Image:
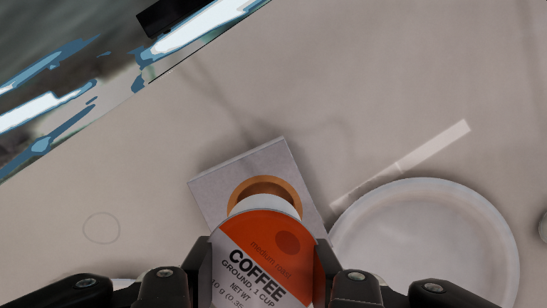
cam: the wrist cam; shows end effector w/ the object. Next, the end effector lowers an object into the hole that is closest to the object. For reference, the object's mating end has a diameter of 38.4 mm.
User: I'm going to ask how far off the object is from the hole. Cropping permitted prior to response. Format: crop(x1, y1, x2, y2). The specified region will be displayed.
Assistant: crop(150, 98, 360, 308)
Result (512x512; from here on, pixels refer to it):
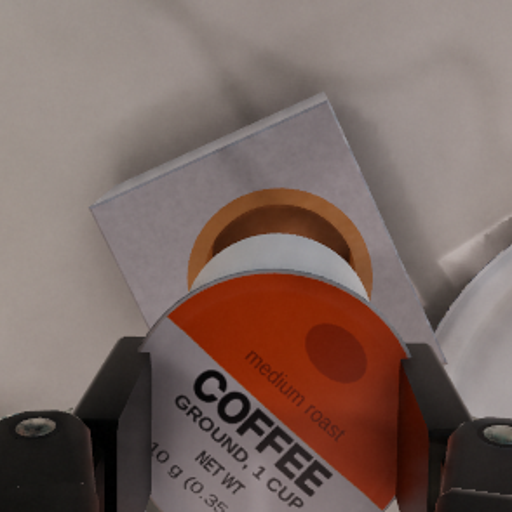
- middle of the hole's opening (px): (280,279)
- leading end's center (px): (277,325)
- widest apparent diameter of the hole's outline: 153 px
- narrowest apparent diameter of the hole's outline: 147 px
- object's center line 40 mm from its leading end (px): (274,403)
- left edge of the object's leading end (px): (182,325)
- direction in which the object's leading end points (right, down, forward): [-0.01, -0.09, 1.00]
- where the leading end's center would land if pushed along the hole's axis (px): (281,249)
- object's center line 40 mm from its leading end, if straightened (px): (273,408)
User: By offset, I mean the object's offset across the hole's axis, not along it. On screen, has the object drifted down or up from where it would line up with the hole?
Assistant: Up
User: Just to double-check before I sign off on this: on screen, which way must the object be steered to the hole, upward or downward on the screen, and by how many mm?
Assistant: Downward, 8.6 mm
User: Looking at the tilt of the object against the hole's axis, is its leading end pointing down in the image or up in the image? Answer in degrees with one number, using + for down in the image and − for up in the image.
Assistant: 1
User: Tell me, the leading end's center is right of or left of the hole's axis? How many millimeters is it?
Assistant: right, 0.4 mm
